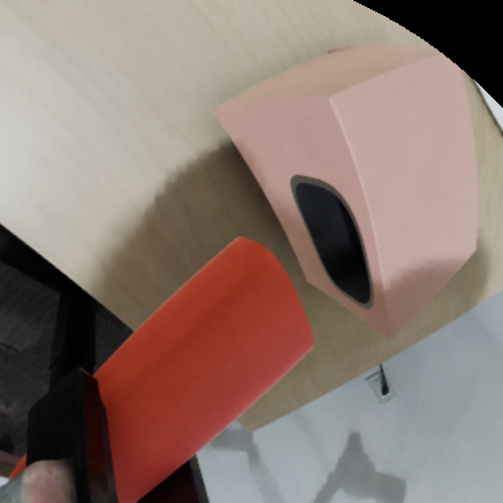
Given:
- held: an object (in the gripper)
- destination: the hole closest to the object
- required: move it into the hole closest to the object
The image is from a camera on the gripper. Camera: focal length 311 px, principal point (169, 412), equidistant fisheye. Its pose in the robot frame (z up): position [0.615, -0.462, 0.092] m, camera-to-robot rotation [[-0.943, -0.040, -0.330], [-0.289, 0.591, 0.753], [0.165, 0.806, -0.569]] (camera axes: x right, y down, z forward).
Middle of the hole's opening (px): (336, 247)
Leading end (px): (280, 296)
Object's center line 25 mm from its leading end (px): (213, 358)
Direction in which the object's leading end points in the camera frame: [0.72, -0.67, -0.19]
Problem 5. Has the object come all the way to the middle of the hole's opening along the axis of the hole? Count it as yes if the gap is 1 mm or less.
No
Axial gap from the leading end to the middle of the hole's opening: 24.6 mm
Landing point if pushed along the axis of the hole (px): (340, 246)
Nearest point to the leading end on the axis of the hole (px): (277, 297)
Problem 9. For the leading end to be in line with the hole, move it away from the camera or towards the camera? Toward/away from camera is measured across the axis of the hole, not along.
Away
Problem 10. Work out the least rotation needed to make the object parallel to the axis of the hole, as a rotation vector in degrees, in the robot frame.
[-4, 2, 2]
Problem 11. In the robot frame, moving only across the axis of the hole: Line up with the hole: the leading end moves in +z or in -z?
-z
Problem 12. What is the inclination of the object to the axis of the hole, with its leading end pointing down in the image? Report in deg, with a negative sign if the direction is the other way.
-1.9
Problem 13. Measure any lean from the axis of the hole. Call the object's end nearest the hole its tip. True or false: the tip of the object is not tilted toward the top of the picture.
False
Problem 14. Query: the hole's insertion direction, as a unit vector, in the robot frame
[-0.58, -0.78, -0.23]
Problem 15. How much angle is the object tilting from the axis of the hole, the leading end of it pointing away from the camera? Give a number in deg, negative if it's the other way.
4.6
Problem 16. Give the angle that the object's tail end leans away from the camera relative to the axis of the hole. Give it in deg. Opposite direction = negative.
-4.6
